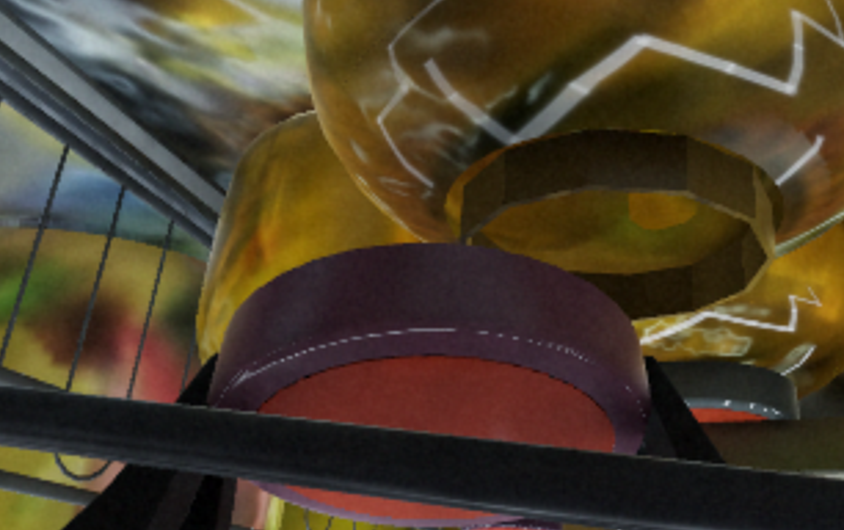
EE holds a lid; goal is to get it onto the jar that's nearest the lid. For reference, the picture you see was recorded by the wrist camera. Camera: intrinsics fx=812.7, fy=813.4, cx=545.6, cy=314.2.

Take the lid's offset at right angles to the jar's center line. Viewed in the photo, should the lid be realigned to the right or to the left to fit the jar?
Right

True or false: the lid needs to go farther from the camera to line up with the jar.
True

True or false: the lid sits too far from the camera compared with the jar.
False

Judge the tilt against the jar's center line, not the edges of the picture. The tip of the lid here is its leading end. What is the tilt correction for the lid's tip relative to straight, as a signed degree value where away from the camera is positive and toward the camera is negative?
-14°

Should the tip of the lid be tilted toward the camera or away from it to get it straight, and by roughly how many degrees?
Toward the camera, 14°

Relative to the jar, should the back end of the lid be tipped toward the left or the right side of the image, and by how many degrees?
Toward the left side, 4 degrees

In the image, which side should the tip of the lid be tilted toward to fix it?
Right

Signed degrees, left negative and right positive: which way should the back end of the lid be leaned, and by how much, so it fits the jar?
-4°
